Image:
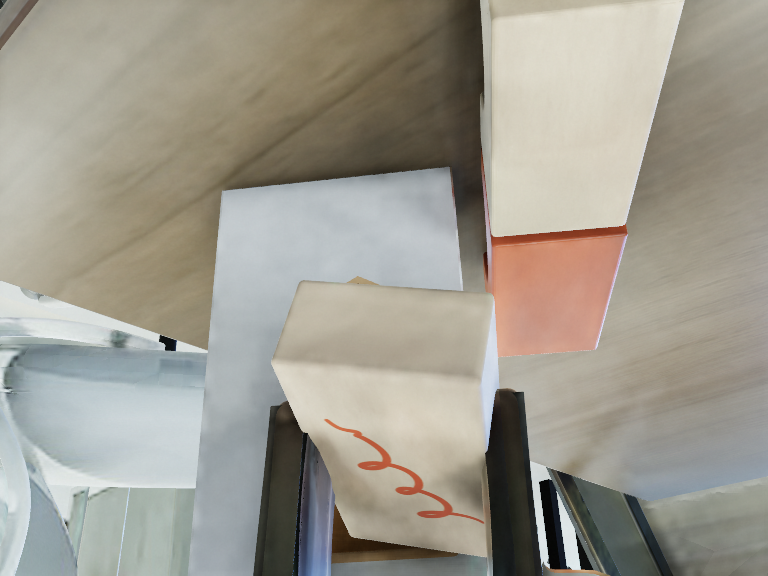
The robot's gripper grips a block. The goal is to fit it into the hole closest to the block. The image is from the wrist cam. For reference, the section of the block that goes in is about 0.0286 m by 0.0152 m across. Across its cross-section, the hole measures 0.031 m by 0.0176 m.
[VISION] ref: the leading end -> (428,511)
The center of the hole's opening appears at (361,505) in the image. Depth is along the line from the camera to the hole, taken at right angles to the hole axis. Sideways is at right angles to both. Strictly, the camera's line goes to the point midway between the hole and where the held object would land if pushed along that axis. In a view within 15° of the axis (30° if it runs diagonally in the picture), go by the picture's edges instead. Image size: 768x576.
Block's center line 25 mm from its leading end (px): (413,449)
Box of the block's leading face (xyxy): [348, 466, 506, 560]
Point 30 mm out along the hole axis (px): (333,461)
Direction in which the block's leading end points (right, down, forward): [0.15, 0.63, 0.76]
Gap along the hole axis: 3 mm
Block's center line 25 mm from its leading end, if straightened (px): (416,474)
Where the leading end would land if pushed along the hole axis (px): (429,514)
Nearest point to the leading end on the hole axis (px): (359,502)
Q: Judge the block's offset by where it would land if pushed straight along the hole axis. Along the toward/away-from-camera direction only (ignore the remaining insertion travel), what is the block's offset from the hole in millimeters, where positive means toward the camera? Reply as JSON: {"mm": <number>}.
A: {"mm": 8}
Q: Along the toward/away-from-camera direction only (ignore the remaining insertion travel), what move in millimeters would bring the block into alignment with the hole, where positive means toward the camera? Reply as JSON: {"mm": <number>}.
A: {"mm": -8}
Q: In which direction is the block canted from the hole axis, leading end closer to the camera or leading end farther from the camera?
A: Closer
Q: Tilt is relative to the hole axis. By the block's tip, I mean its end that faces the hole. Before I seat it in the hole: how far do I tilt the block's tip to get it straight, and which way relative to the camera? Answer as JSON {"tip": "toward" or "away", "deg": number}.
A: {"tip": "away", "deg": 10}
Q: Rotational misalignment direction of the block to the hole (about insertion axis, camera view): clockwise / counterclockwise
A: clockwise
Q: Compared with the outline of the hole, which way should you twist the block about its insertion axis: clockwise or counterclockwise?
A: Twist it counterclockwise.
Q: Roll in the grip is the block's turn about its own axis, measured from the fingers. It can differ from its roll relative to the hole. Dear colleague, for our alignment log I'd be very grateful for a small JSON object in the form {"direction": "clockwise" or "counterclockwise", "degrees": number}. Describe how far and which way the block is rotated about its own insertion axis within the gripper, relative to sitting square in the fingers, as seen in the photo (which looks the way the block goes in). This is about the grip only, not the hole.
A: {"direction": "clockwise", "degrees": 11}
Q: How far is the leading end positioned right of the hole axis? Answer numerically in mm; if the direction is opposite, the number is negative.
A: 11
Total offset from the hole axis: 14 mm
